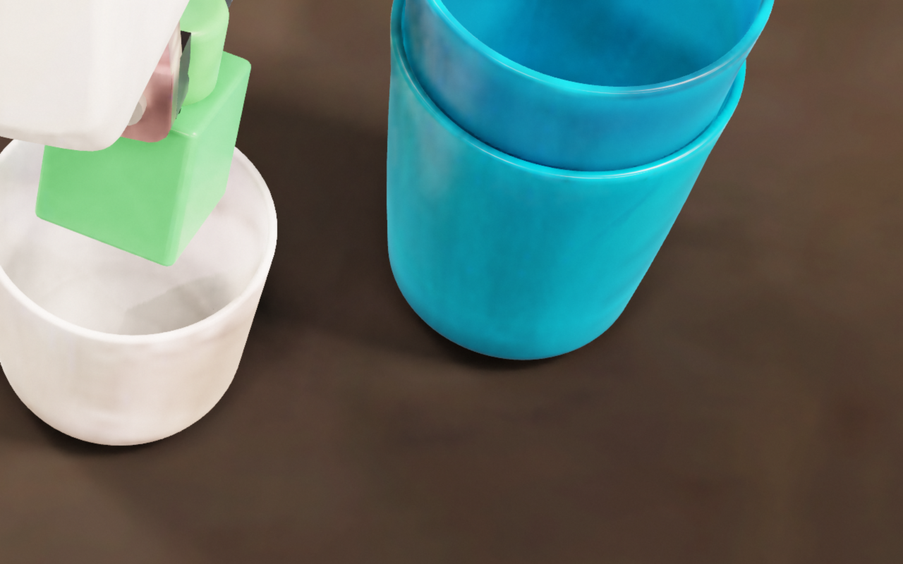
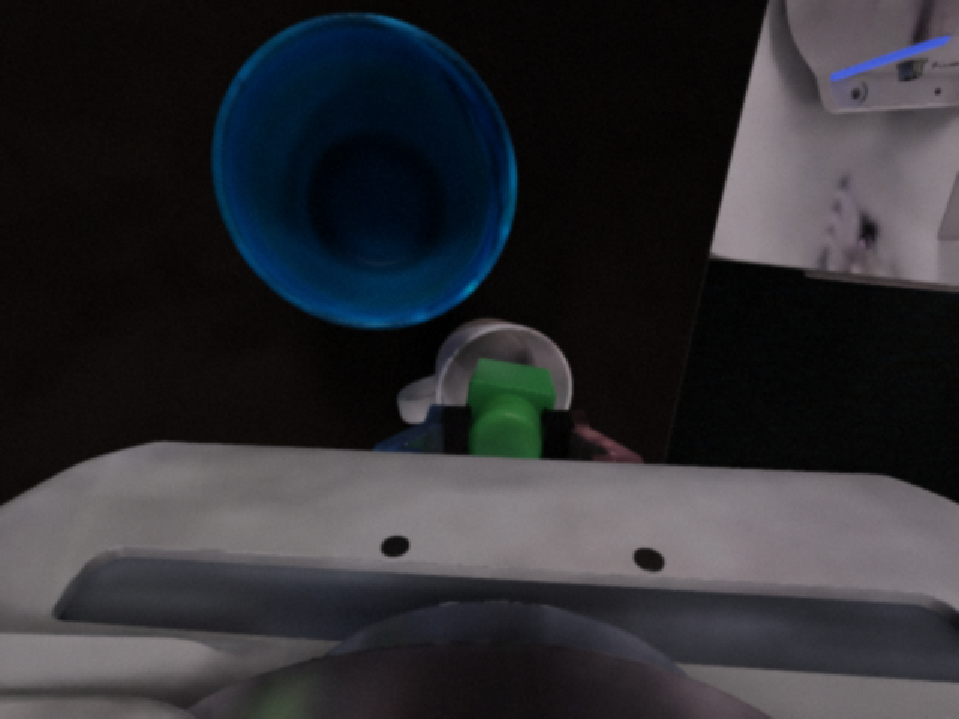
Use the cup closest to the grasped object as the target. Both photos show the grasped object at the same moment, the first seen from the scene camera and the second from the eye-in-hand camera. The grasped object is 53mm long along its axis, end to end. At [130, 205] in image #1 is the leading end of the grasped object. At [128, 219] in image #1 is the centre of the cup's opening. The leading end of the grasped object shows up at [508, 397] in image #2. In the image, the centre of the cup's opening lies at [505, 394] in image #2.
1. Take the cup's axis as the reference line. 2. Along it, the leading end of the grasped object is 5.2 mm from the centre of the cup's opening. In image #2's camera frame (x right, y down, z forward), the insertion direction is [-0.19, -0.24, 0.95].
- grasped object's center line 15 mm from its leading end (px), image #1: [141, 148]
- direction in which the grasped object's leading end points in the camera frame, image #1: [-0.21, 0.76, 0.61]
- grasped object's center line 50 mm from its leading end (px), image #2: [504, 443]
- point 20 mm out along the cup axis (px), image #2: [517, 410]
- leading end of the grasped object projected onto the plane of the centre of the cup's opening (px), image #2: [505, 393]
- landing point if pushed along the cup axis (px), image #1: [129, 219]

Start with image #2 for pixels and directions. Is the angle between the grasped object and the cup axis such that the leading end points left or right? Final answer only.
right

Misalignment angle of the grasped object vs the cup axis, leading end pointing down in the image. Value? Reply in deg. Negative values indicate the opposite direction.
+1

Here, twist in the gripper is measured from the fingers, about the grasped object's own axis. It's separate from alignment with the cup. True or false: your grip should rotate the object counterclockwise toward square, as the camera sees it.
True
